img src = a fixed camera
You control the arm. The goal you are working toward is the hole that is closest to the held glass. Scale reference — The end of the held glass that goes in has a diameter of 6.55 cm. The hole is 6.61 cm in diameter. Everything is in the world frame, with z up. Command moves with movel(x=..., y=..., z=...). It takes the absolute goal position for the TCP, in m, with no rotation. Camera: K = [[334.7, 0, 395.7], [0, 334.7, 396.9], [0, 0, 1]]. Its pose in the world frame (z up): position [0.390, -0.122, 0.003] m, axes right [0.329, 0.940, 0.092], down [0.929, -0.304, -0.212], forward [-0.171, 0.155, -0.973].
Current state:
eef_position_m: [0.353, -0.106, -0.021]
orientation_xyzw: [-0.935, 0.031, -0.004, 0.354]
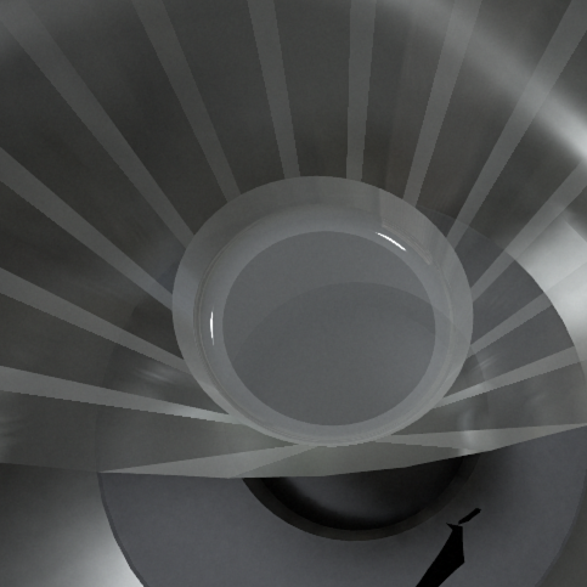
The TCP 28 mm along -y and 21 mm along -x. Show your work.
Now at [0.353, -0.106, -0.021]
Move by [-0.021, -0.028, 0.000]
x: 0.353 - 0.021 = 0.332
y: -0.106 - 0.028 = -0.134
z: -0.021 + 0.000 = -0.021
Answer: movel(x=0.332, y=-0.134, z=-0.021)
